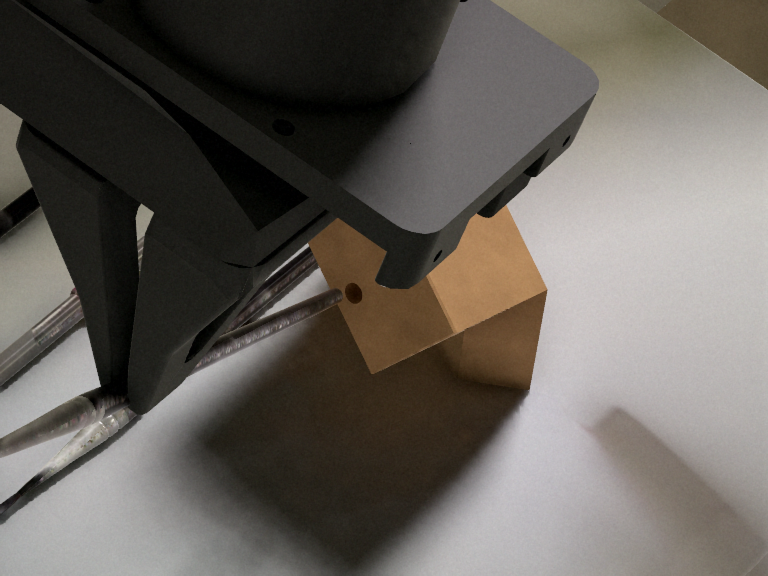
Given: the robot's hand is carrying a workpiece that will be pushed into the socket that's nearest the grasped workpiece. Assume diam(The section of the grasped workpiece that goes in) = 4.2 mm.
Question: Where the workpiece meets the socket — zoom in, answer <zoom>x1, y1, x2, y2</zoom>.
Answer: <zoom>240, 210, 390, 360</zoom>
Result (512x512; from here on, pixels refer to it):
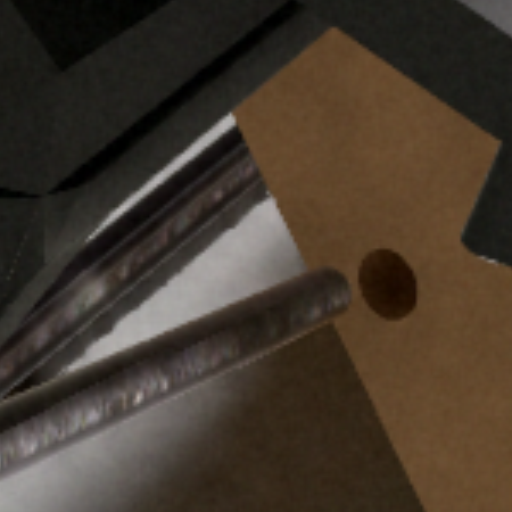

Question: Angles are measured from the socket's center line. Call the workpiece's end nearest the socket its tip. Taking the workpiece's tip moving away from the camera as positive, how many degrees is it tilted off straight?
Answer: 17°

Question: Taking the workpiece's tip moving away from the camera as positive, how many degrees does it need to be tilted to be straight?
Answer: -17°

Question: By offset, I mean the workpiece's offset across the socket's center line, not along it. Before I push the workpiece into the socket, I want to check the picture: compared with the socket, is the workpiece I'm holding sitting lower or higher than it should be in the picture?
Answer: higher

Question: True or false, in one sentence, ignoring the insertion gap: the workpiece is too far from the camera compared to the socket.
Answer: False, it is not too far from the camera.

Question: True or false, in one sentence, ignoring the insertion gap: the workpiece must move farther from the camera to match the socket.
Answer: True, it must move farther from the camera.
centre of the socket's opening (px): (387, 284)
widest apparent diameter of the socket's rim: 75 px
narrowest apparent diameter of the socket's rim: 56 px
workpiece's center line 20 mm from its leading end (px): (217, 342)
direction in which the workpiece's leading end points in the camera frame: [0.37, -0.17, 0.91]
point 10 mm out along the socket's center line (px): (298, 323)
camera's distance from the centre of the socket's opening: 60.8 cm
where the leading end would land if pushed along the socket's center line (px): (400, 260)
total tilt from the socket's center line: 17°
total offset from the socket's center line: 2.2 mm
